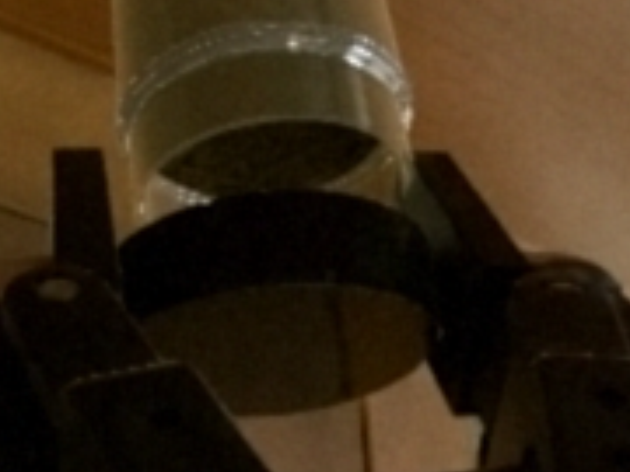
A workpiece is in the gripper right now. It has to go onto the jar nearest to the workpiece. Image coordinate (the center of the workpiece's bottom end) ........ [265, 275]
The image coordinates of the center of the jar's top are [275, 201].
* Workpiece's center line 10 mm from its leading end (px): [272, 342]
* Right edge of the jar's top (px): [417, 181]
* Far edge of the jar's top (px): [283, 271]
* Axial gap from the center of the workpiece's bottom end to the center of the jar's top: 11.5 mm
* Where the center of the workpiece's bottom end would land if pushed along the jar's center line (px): [257, 204]
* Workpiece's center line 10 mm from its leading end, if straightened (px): [273, 341]

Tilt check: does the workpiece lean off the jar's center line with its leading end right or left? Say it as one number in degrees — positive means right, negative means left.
+1

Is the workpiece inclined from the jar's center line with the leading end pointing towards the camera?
Yes

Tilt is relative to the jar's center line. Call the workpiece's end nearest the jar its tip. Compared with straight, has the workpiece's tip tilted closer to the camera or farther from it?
Closer to the camera.

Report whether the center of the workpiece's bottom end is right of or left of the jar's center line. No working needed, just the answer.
Left

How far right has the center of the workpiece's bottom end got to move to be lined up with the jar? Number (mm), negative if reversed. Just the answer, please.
+2.5
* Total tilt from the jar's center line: 2 degrees
